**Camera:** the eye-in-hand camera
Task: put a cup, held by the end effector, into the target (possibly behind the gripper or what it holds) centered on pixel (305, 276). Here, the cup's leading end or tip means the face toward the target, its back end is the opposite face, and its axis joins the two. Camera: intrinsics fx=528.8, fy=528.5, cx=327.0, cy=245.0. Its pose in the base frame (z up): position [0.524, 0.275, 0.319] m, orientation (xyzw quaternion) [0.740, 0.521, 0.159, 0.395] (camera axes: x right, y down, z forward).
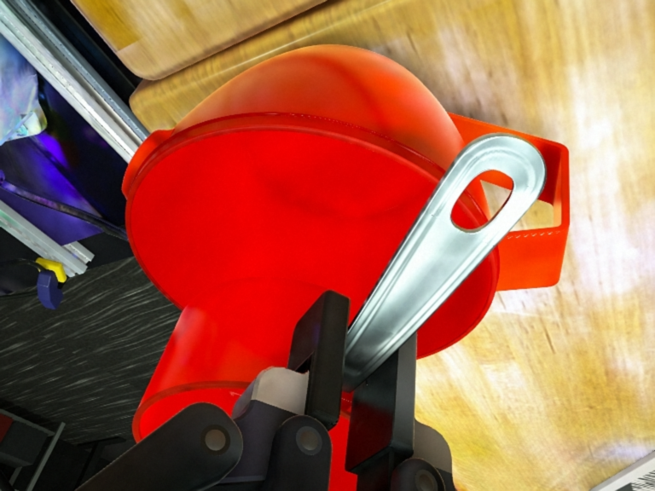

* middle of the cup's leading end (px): (287, 350)
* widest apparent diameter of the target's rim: 368 px
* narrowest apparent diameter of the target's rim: 222 px
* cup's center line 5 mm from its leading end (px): (284, 360)
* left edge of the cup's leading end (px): (179, 325)
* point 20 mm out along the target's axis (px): (293, 321)
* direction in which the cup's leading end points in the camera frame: [0.12, -0.67, 0.73]
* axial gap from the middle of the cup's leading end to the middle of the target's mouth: 17 mm
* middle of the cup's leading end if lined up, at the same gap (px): (295, 313)
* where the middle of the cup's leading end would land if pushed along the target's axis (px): (296, 315)
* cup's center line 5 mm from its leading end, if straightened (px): (284, 361)

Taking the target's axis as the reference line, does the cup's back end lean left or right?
right

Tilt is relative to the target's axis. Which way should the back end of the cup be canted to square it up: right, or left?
It should be canted left.

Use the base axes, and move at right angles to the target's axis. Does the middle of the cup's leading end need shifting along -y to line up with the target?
no

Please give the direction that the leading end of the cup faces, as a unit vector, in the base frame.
[0.09, -0.10, -0.99]

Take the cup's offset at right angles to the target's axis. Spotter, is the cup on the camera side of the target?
No

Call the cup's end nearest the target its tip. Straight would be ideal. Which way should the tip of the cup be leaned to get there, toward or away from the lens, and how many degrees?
Toward the lens, 7°

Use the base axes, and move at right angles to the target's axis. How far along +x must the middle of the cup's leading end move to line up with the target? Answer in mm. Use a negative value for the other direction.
-23
